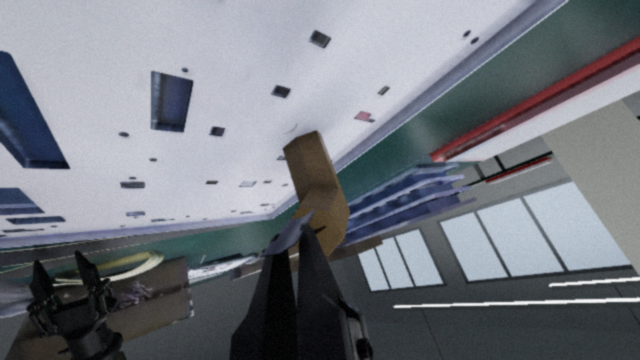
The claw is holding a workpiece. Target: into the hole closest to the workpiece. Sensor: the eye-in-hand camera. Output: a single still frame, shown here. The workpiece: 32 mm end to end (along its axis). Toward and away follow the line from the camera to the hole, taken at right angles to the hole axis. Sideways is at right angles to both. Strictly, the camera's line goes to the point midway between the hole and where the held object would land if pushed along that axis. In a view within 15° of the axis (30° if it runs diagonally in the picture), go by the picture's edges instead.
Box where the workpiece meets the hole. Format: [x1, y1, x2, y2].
[240, 140, 390, 290]
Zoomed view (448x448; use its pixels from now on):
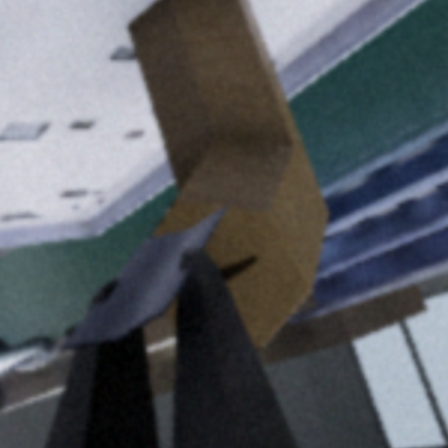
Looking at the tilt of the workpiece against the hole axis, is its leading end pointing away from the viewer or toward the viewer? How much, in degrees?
6° away
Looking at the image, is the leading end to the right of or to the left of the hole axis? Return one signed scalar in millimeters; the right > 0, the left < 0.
-8.8
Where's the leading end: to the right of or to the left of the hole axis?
left
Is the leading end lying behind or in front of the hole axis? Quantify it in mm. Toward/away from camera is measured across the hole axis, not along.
12.0 mm in front
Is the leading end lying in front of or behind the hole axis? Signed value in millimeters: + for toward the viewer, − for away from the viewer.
12.0
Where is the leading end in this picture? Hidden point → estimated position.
(187, 227)
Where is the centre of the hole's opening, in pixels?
(220, 276)
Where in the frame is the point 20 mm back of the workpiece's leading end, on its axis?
(146, 287)
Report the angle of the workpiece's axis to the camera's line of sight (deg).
29
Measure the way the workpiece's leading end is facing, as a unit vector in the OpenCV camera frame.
[0.20, -0.26, 0.95]
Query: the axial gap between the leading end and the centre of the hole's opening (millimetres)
8.6
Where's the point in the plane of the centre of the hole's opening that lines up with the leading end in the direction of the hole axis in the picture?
(201, 202)
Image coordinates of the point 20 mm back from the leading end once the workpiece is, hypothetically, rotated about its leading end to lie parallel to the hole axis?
(143, 300)
